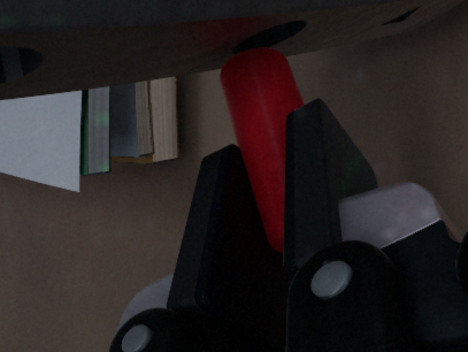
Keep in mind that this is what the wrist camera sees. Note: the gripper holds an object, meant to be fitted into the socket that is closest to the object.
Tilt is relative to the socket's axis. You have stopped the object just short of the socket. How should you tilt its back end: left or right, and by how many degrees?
Right, 2.1°
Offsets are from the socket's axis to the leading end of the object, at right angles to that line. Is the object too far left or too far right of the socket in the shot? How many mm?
Left, 5.8 mm
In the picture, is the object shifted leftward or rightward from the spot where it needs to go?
It's shifted leftward.
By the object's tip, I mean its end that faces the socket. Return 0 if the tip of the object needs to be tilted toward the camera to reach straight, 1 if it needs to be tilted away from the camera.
0
